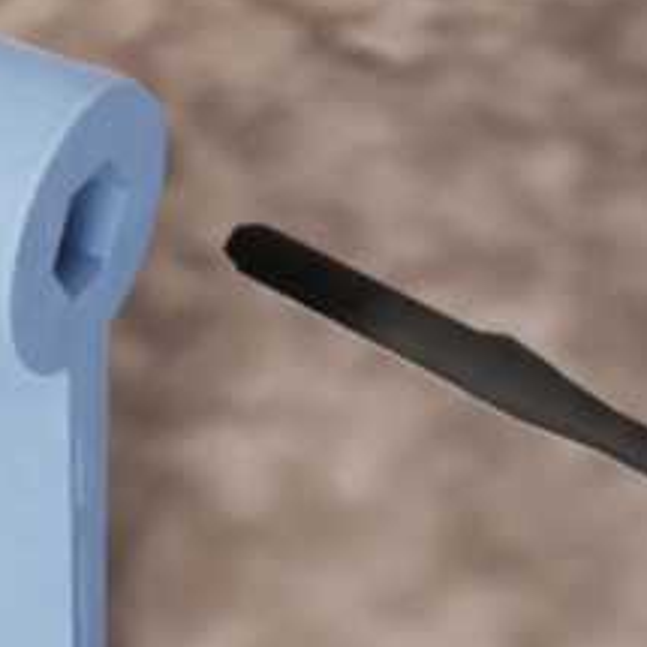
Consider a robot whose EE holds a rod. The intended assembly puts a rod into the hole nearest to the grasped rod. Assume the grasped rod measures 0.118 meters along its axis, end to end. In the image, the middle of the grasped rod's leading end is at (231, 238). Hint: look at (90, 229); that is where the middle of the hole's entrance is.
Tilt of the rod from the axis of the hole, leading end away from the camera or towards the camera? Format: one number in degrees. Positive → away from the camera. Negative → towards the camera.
-9
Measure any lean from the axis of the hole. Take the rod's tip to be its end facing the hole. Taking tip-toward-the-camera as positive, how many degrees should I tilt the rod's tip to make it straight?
-9 degrees
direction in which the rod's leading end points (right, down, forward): [-0.84, -0.43, 0.33]
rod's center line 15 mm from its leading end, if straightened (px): (456, 317)
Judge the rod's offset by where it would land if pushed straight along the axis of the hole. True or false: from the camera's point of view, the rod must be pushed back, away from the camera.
True
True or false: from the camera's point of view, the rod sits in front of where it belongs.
True
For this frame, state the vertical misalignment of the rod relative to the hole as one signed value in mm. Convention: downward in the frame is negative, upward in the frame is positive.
+2.5 mm
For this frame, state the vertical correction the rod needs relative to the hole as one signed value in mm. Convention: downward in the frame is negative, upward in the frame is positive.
-2.5 mm
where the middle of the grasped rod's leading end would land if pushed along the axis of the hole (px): (88, 188)
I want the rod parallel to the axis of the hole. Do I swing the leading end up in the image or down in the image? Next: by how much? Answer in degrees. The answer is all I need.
8° down
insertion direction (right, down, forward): [-0.84, -0.27, 0.48]
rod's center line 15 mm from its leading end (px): (449, 351)
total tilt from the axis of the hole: 12°
